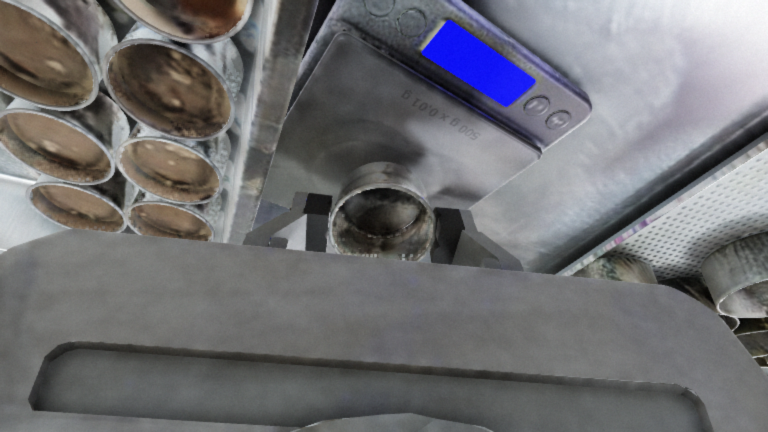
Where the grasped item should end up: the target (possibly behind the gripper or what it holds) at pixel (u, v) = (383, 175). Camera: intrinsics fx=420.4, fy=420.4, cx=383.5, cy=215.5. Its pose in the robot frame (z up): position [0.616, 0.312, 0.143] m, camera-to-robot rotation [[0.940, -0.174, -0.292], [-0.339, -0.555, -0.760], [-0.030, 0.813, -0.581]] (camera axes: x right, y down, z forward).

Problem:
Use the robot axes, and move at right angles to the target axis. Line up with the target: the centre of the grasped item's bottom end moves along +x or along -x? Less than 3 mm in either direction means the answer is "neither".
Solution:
neither

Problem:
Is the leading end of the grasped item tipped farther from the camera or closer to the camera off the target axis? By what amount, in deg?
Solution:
farther, 20°

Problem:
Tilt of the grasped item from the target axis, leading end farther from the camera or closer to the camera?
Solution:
farther

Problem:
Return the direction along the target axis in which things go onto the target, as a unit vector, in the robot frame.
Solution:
[0.00, 0.00, -1.00]

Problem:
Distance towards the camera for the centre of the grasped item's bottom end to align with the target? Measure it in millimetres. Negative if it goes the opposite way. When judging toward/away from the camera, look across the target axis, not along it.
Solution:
0.8

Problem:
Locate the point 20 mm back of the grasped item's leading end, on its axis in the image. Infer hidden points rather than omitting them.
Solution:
(382, 226)

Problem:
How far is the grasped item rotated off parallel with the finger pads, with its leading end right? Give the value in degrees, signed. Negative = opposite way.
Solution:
0

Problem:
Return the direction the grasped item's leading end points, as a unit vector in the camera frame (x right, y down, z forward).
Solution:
[-0.01, -0.56, 0.83]

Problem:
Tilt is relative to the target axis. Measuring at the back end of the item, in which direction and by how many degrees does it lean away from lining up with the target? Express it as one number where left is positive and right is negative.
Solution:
-2°

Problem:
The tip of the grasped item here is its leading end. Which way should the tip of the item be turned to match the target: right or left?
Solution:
Right

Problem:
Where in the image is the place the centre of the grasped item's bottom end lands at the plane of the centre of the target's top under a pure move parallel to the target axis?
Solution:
(383, 176)

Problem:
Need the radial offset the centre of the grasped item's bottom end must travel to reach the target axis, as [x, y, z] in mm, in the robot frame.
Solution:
[0.5, 0.7, 0.0]

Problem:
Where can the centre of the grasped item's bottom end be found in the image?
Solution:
(382, 200)
